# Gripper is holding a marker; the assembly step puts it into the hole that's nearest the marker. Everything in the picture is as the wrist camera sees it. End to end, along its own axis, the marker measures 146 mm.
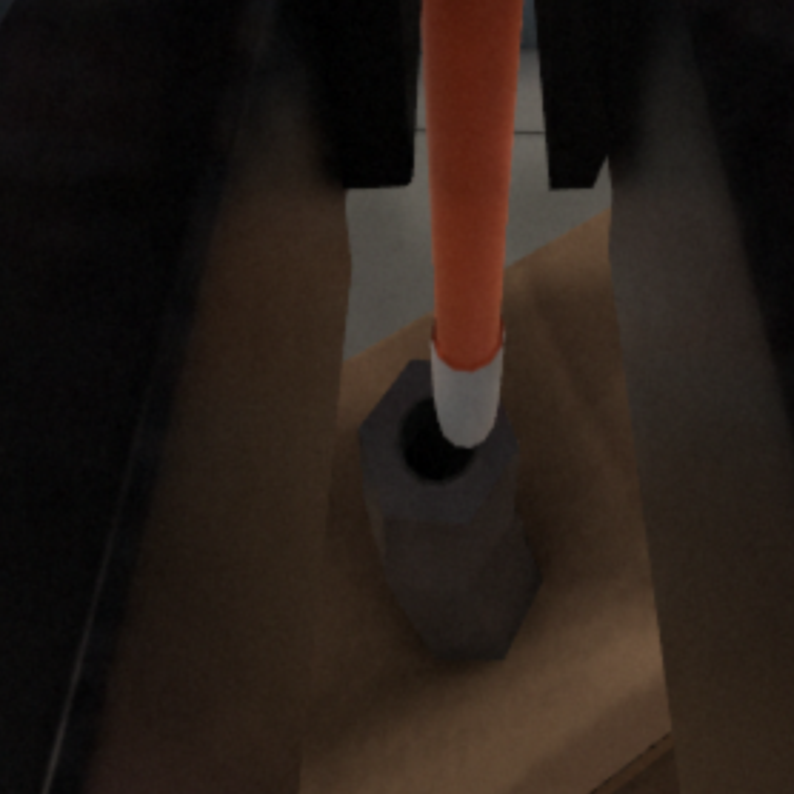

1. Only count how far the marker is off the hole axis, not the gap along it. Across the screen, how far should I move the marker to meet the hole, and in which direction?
4.5 mm to the left
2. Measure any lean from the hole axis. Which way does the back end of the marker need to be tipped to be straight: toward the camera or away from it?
The back end needs to be tipped away from the camera.
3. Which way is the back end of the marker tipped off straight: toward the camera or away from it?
The back end is tipped toward the camera.
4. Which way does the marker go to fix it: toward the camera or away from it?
Away from the camera, 4.6 mm.
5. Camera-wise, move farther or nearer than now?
Farther
